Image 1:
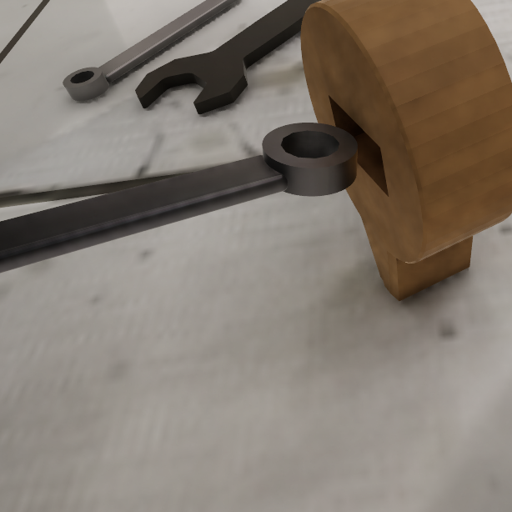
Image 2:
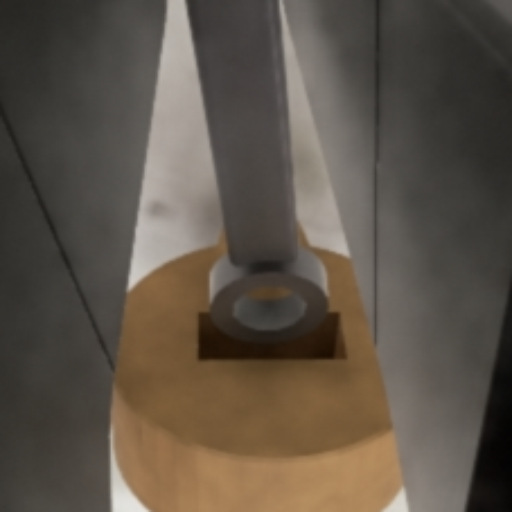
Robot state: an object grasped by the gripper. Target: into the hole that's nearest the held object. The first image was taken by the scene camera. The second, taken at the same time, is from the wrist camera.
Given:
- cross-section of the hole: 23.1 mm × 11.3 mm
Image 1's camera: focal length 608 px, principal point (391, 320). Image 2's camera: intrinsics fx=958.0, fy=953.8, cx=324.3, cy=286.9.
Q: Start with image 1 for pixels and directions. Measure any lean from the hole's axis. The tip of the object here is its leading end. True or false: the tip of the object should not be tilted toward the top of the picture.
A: False

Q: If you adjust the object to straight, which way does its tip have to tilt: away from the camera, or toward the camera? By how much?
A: Toward the camera, 14.1 degrees
